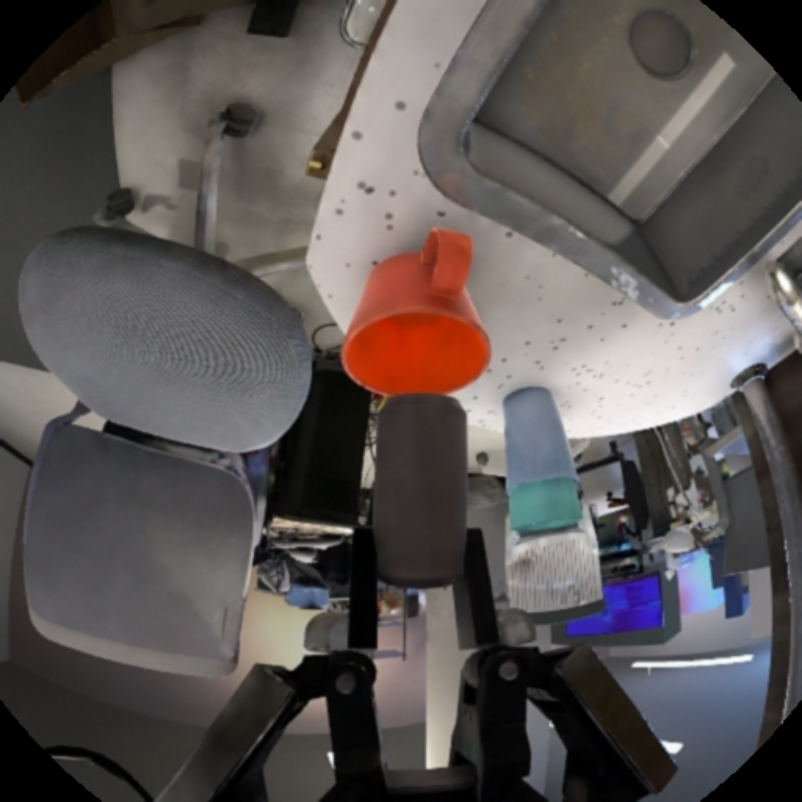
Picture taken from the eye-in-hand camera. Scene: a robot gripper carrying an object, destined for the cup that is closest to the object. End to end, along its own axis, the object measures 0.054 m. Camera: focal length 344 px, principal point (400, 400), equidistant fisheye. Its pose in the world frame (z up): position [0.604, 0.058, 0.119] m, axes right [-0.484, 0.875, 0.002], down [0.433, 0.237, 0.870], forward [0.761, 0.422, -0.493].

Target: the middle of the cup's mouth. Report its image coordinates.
(416, 362)
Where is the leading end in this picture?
(422, 403)
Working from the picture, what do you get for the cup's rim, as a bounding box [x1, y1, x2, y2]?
[346, 313, 485, 397]
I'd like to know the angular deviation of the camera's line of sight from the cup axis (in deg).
54°
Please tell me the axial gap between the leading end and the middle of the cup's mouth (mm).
26 mm
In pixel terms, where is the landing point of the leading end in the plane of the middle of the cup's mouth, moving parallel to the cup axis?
(419, 339)
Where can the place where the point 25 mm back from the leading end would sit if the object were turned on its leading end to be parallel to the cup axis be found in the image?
(424, 481)
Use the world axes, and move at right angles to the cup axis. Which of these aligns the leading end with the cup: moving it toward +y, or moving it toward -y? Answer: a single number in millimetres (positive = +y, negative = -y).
6
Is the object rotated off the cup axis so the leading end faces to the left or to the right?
right
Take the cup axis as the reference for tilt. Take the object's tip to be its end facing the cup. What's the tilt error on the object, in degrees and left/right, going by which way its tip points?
3° right
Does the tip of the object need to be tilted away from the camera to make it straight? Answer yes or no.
yes
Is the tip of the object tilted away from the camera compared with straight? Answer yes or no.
no
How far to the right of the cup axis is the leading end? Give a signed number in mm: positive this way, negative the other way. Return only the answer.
2
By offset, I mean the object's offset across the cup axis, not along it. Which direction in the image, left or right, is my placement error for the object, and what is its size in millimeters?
Right, 2 mm
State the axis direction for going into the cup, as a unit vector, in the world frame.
[0.00, 0.00, -1.00]
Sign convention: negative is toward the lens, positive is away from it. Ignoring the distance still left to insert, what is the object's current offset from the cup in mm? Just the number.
-13
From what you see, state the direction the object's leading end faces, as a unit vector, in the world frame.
[-0.23, -0.09, -0.97]
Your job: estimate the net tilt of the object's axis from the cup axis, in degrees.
14°
